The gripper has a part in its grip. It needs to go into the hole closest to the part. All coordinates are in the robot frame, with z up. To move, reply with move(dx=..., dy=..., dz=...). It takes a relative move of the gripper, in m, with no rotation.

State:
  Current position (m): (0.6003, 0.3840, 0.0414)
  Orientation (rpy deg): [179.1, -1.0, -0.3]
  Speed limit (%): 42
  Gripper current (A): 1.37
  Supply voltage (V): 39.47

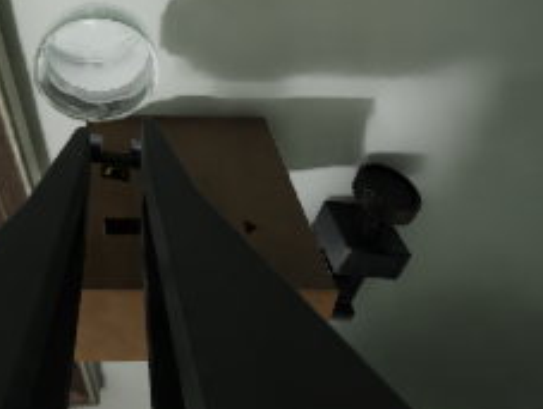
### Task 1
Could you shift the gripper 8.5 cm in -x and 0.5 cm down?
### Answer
move(dx=-0.0850, dy=0.0000, dz=-0.0050)
